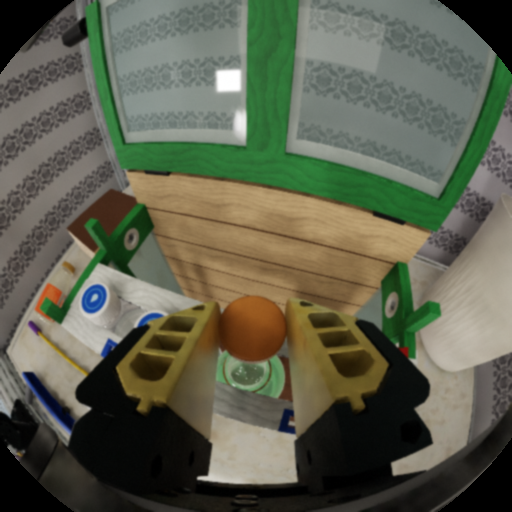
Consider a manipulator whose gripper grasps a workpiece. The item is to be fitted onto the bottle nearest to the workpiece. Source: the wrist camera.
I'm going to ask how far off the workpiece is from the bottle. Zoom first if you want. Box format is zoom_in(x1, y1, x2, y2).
zoom_in(210, 270, 330, 390)
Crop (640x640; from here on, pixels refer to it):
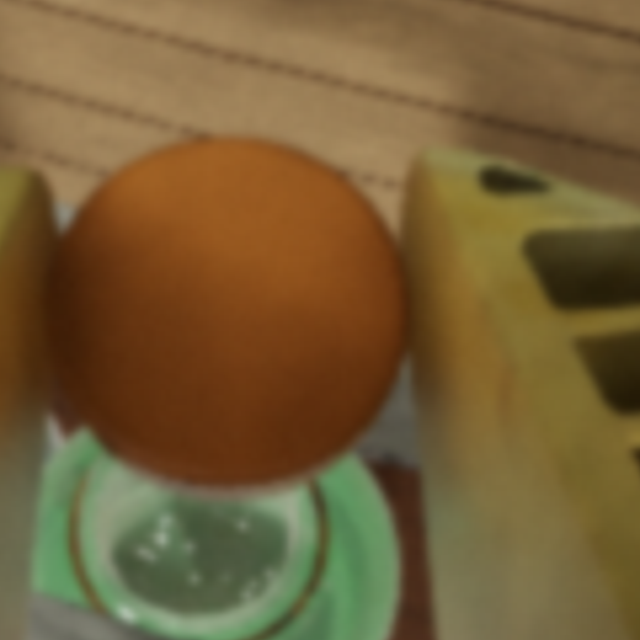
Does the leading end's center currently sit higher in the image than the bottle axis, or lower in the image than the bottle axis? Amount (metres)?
higher, 0.0130 m
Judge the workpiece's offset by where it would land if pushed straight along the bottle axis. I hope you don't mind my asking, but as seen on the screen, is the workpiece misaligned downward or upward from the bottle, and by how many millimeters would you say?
Upward, 13.0 mm
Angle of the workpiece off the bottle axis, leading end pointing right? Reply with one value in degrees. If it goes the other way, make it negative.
1
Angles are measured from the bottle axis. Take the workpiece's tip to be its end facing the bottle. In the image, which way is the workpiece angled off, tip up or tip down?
Tip up
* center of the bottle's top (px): (195, 517)
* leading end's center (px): (228, 334)
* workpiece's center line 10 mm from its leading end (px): (227, 309)
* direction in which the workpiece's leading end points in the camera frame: [0.00, 0.53, 0.85]
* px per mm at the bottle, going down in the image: 9.0
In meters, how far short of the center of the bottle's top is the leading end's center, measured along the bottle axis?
Can't tell exactly when looking along the axis: about 0.0190 to 0.0330 m. A look from the side would settle it.
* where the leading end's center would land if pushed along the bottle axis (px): (226, 403)
